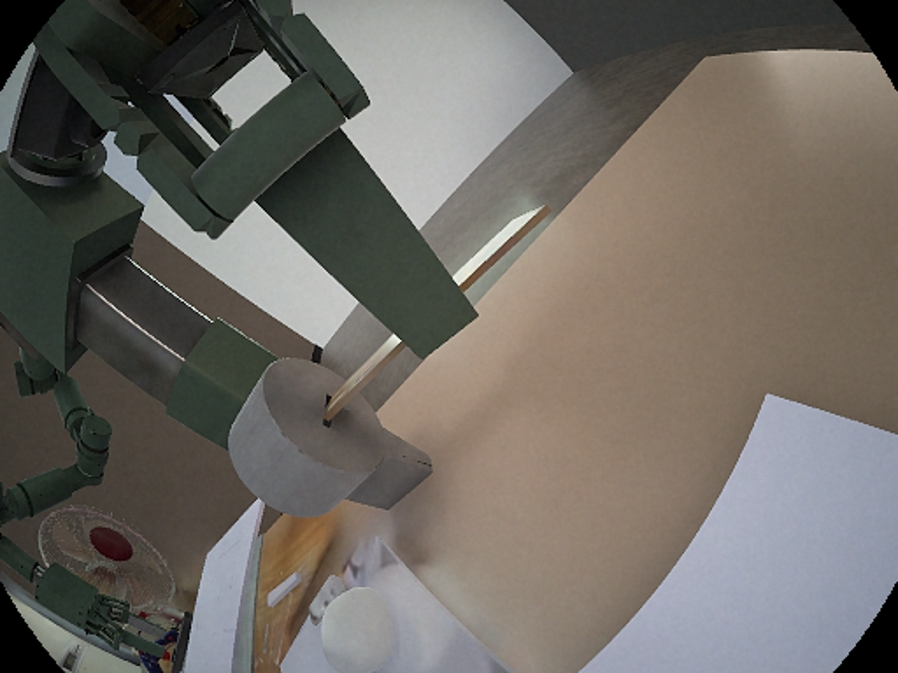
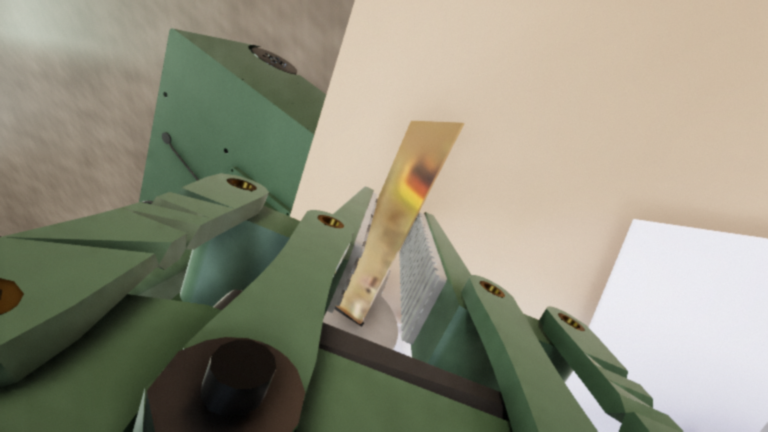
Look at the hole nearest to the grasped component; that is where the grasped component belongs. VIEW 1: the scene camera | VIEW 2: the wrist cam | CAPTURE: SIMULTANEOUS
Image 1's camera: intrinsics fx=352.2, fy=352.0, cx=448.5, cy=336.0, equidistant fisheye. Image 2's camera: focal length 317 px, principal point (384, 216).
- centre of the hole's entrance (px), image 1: (328, 410)
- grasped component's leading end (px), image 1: (329, 409)
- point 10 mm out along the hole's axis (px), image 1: (341, 394)
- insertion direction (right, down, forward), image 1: [-0.66, 0.72, 0.21]
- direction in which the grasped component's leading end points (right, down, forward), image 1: [-0.72, 0.68, 0.14]
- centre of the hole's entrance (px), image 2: (347, 314)
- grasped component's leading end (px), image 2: (347, 313)
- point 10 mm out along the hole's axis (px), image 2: (353, 301)
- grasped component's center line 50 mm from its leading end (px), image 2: (383, 235)
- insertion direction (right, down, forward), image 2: [-0.38, 0.80, 0.46]
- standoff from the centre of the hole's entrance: 0.7 mm
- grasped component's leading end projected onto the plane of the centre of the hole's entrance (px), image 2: (346, 314)
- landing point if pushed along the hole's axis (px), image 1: (328, 410)

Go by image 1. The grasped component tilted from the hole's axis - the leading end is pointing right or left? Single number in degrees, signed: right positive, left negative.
-5

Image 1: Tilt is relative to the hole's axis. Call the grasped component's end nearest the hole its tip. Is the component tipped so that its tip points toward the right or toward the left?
Its tip points toward the left.

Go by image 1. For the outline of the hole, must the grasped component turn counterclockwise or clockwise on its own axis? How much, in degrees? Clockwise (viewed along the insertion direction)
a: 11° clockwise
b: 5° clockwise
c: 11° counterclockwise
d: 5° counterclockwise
c

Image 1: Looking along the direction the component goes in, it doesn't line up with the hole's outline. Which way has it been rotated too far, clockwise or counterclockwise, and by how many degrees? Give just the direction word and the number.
clockwise 11

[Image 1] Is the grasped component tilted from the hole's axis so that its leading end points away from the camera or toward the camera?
toward

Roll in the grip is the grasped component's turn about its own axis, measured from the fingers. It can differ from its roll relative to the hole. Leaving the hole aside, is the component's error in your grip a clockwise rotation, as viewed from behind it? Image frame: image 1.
Yes

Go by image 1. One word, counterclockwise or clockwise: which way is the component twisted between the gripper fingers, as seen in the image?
clockwise

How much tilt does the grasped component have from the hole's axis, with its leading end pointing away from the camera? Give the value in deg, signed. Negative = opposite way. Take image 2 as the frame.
-6
